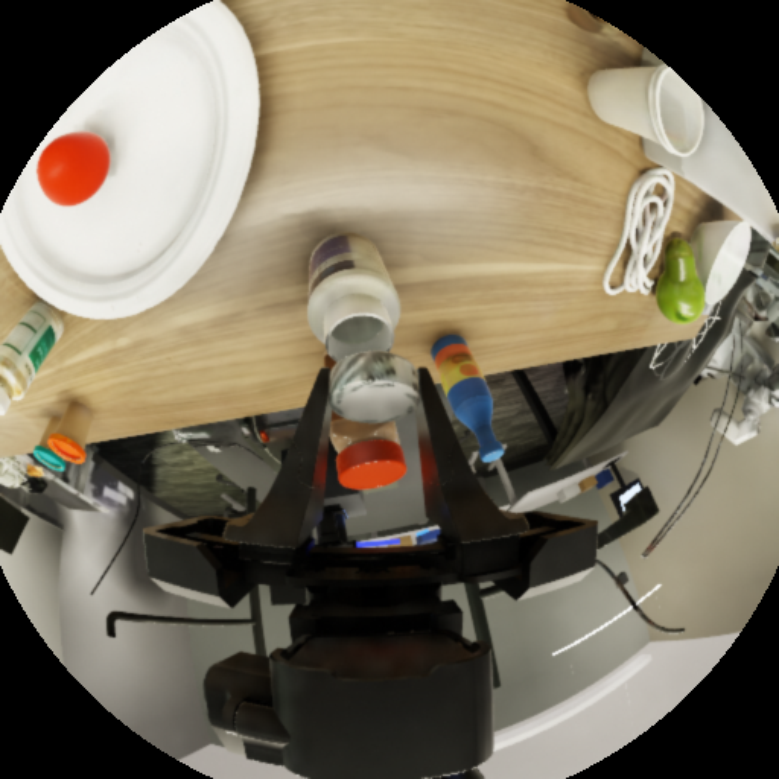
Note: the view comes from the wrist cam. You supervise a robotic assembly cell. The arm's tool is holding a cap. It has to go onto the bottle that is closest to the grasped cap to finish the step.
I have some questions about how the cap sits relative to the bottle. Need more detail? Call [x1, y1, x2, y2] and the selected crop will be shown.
[280, 270, 450, 440]
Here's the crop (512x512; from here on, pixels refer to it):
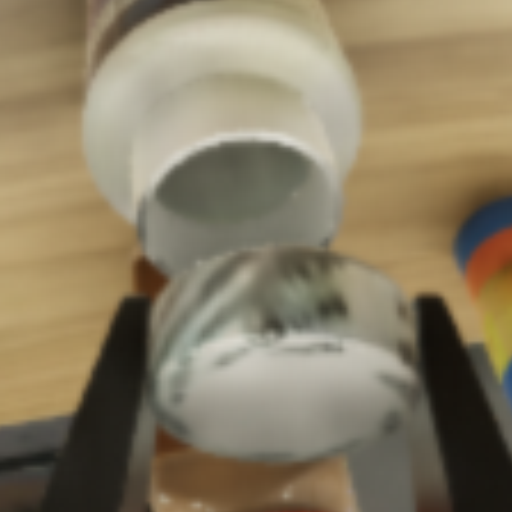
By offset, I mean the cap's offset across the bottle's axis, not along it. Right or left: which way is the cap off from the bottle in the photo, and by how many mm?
Right, 2.7 mm
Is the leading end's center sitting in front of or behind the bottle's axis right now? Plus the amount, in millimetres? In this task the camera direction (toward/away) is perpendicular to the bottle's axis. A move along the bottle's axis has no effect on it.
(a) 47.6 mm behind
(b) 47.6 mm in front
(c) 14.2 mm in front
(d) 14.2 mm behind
d
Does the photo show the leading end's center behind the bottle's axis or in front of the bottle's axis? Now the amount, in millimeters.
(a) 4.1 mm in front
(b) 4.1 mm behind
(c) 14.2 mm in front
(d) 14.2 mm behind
d
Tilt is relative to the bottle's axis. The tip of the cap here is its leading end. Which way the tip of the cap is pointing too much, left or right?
It points too much to the right.
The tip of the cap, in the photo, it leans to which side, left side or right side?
right
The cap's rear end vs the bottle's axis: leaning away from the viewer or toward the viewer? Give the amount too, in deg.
9° away
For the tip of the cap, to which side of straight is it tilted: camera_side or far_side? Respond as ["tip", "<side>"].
["tip", "camera_side"]
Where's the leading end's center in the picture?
(280,315)
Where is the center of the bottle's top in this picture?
(241,218)
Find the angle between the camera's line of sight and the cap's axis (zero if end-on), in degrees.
57
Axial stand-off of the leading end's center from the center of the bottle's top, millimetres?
7.2 mm
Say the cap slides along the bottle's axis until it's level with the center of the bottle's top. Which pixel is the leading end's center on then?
(273,282)
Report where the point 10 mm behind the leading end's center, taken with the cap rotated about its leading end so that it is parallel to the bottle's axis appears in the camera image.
(292,364)
